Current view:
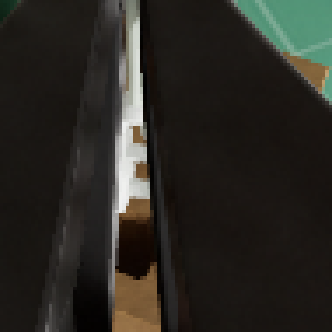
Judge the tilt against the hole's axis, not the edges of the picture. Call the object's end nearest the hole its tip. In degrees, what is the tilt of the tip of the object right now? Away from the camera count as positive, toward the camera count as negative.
+10°

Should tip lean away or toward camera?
toward

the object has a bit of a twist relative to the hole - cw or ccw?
ccw

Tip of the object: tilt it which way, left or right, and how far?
11° to the left

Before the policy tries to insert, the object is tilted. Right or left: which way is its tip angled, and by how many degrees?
Right, 11 degrees

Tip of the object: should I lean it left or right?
Left.

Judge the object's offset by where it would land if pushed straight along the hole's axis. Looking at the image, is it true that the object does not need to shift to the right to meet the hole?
Yes

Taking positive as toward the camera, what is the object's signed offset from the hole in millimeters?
-6.2 mm

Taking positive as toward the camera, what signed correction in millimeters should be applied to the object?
+6.2 mm

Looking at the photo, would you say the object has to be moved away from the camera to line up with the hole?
No
